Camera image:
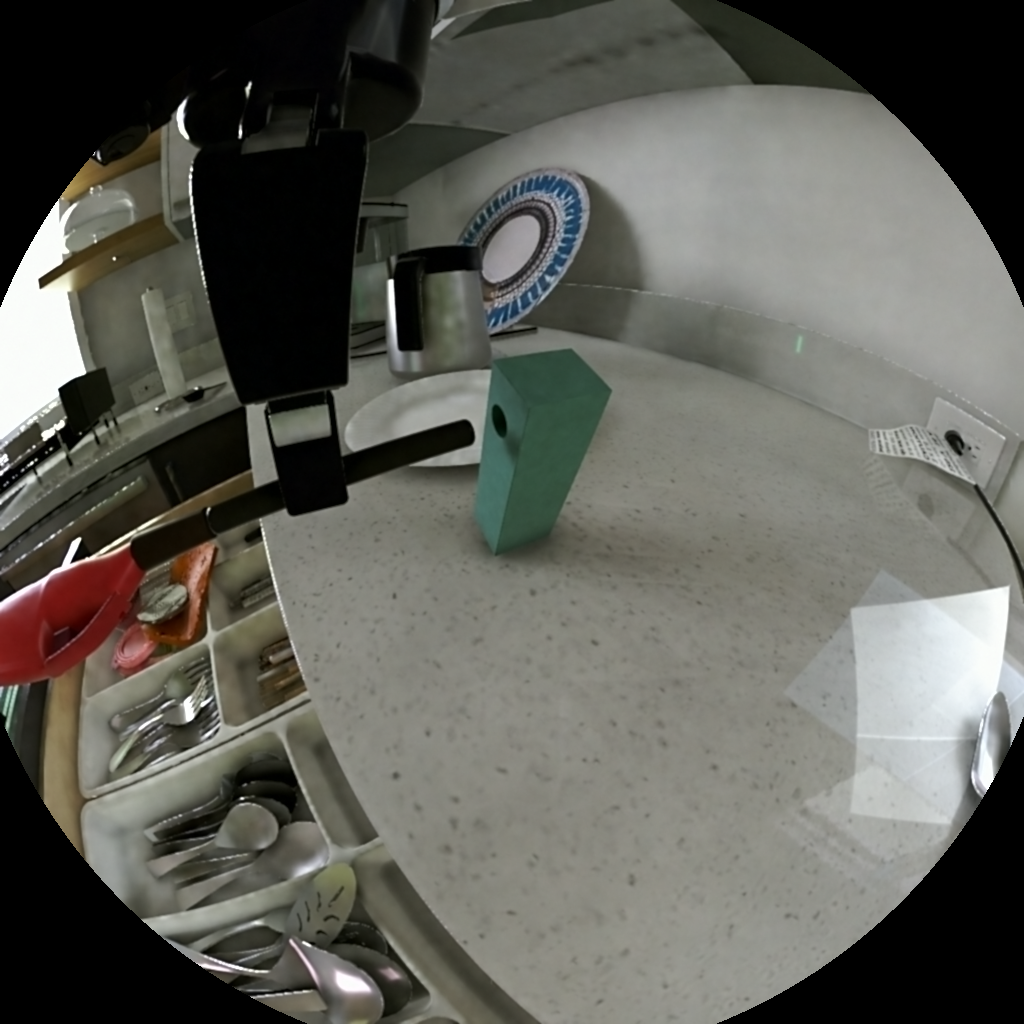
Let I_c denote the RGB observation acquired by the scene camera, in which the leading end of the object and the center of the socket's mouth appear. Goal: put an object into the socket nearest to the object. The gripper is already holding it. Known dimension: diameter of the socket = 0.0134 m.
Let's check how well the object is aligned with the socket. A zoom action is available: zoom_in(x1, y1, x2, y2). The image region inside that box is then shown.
zoom_in(370, 350, 550, 530)
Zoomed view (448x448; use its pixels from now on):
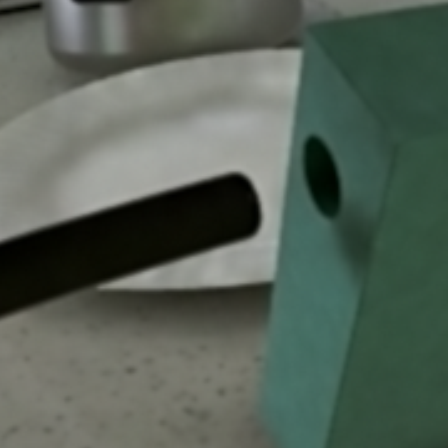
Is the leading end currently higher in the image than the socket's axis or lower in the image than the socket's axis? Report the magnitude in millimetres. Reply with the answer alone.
lower, 1 mm
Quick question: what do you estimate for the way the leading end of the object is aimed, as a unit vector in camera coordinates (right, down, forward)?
[0.87, -0.33, 0.37]
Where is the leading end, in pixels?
[252, 202]
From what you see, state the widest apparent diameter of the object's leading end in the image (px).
68 px
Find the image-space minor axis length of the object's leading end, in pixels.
23 px
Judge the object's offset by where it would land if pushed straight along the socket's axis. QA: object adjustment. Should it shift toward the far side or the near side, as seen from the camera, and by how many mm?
Near side, 2 mm
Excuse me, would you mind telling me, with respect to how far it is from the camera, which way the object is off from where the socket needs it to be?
Too far from the camera
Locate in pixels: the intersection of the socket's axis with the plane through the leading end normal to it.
[254, 194]
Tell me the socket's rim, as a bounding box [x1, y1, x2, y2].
[302, 134, 341, 219]
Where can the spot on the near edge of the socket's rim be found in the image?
[338, 172]
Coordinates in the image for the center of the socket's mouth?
[321, 177]
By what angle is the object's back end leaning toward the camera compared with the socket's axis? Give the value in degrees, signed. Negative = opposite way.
+1
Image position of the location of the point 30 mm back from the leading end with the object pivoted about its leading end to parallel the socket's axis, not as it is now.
[60, 256]
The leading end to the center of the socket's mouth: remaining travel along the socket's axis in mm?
11 mm
